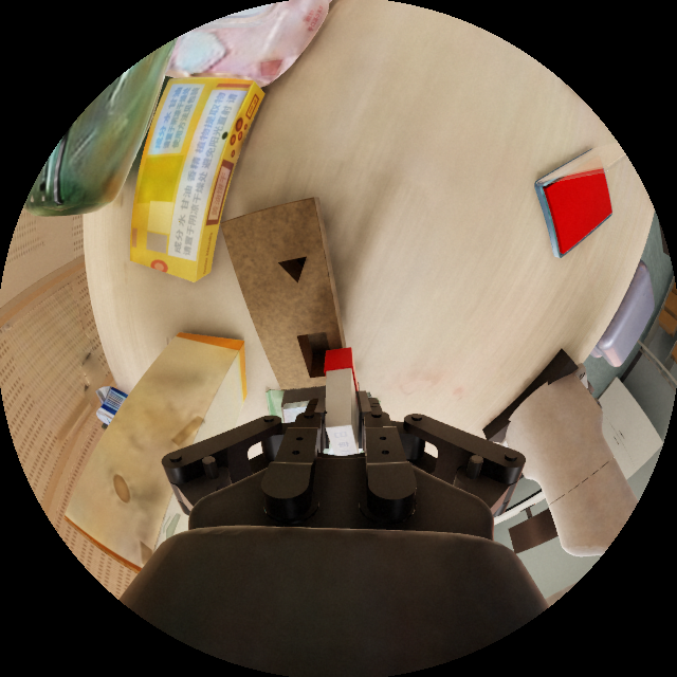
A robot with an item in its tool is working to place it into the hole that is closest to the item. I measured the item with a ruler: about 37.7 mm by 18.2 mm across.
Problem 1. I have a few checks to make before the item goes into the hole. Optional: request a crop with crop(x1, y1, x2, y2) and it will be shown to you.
crop(260, 310, 430, 480)
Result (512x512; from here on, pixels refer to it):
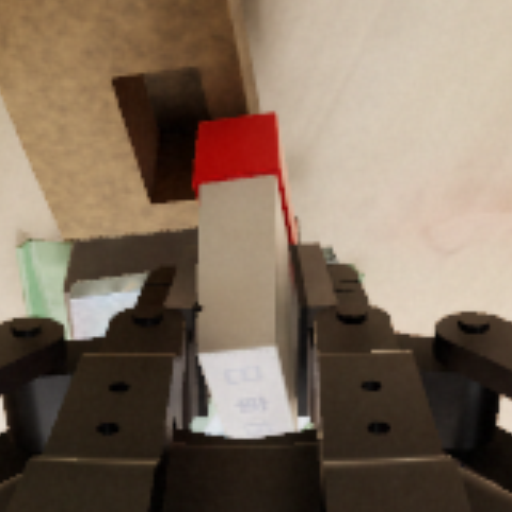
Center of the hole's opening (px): [172, 140]
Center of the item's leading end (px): [250, 180]
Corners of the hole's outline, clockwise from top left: [109, 78], [198, 65], [228, 195], [150, 204]
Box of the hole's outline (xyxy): [109, 65, 228, 204]
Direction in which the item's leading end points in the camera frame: [0.01, -0.50, 0.86]
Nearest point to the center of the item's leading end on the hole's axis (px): [171, 150]

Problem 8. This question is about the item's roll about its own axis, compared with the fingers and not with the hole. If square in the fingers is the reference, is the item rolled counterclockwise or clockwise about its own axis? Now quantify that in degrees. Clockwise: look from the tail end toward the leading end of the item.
Counterclockwise, 8 deg

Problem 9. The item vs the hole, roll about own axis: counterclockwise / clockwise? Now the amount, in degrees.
Counterclockwise, 1 deg

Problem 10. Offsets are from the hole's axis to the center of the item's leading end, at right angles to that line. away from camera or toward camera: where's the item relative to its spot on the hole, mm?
away from camera, 9 mm

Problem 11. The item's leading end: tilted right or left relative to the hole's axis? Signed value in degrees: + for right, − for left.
+1

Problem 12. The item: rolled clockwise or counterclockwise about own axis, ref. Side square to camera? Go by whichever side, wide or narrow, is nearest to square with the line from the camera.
Counterclockwise

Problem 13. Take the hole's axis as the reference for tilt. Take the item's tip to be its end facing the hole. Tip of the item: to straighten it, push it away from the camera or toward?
Toward

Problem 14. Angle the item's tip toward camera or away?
toward
